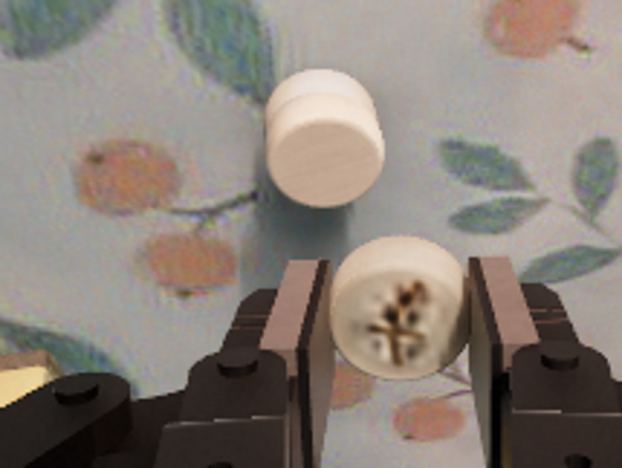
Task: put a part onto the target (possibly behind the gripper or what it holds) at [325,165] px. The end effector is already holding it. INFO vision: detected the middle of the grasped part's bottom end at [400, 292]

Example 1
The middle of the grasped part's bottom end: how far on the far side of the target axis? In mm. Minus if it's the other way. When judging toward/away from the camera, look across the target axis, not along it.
1

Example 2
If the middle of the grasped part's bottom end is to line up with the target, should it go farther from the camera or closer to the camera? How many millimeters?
1 mm closer

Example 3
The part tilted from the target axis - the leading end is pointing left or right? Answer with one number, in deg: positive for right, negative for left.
5.0

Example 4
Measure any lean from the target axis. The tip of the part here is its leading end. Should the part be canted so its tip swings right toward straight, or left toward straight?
Left

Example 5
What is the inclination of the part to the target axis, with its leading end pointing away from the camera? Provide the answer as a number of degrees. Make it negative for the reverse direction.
12.3

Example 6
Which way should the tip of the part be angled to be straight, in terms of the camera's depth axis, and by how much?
Toward the camera, 12.3°
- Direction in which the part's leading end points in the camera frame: [0.01, -0.42, 0.91]
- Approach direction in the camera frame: [-0.09, -0.59, 0.80]
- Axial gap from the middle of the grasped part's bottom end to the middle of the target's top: 38 mm
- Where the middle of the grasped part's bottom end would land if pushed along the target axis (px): [383, 163]
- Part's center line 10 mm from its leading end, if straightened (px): [406, 335]
